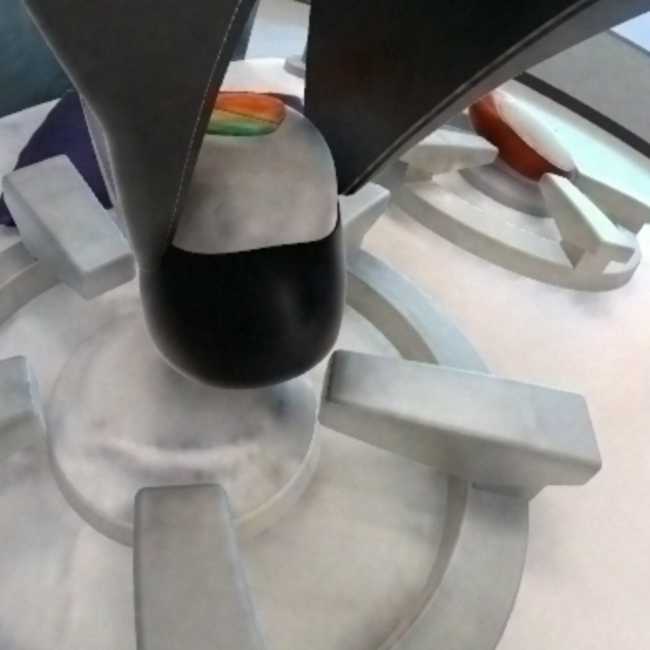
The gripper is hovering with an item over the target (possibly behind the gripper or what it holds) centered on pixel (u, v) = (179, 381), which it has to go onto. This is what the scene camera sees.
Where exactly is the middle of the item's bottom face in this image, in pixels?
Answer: x=239, y=309
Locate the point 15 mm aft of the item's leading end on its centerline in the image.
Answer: x=243, y=220
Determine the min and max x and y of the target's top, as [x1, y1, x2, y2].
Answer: [77, 308, 283, 479]
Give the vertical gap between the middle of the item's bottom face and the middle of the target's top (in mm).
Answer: 13.2
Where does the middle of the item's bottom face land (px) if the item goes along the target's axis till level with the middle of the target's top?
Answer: x=234, y=367
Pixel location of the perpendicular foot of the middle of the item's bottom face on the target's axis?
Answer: x=177, y=322
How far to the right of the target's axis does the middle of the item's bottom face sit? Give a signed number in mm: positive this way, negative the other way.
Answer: 9.4
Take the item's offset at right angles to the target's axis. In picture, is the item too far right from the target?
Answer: Yes
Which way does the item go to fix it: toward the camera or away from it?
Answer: Toward the camera, 3.1 mm.
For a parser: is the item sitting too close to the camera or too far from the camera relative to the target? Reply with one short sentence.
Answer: It is too far from the camera.
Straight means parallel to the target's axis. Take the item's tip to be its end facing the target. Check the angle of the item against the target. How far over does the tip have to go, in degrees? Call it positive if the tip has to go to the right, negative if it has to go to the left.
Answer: -4°
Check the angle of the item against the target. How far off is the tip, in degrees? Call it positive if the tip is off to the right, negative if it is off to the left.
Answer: +4°
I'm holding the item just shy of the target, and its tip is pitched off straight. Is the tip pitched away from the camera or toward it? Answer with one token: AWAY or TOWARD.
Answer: TOWARD
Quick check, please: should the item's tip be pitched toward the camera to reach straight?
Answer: No
